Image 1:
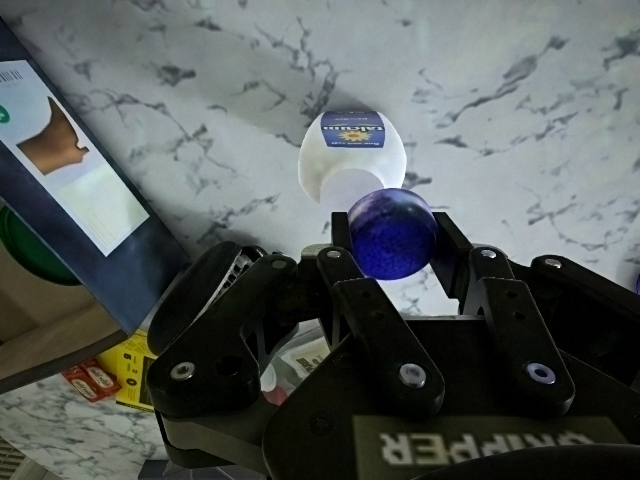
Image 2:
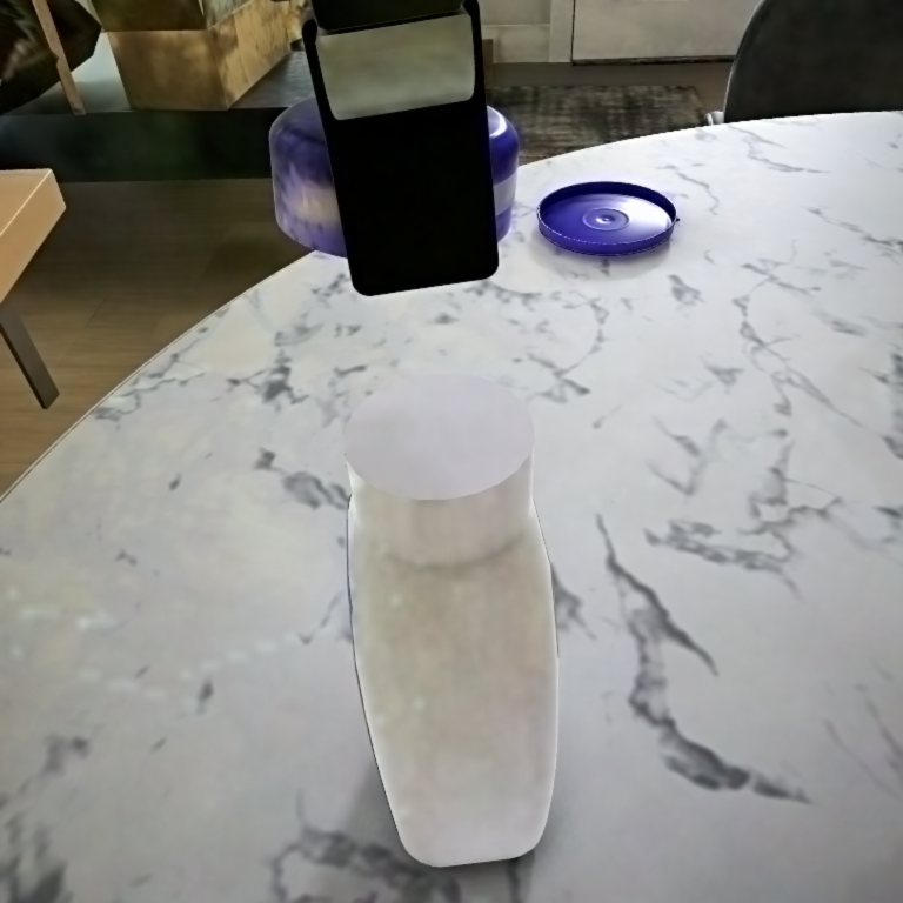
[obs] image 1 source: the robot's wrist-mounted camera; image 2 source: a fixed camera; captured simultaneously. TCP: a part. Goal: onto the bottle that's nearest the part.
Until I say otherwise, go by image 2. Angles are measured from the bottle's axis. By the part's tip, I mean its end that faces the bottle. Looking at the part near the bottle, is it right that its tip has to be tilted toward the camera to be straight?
No

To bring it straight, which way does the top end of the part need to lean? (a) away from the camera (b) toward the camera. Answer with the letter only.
b

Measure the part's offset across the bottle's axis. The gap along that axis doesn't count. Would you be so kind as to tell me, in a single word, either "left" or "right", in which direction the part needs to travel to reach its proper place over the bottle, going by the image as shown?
right

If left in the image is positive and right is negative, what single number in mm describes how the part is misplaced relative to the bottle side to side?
+4 mm

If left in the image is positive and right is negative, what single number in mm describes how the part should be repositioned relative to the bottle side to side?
-4 mm

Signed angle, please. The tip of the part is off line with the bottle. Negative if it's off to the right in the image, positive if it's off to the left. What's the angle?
6.3°

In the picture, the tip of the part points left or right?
left

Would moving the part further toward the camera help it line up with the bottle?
Yes
